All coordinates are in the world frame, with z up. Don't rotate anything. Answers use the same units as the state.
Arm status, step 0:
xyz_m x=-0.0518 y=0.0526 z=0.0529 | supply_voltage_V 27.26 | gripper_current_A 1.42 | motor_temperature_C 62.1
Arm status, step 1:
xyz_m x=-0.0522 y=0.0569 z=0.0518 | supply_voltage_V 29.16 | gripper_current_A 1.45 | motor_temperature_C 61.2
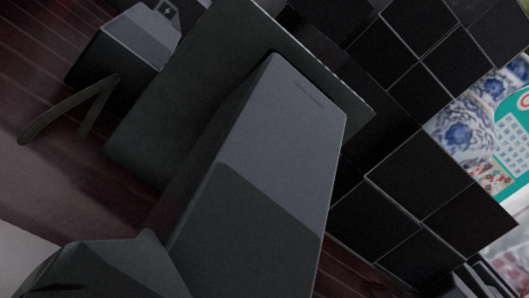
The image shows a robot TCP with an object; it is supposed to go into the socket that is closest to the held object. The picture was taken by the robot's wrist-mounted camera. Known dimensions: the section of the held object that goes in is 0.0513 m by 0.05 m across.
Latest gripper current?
1.45 A
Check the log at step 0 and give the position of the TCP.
x=-0.0518 y=0.0526 z=0.0529
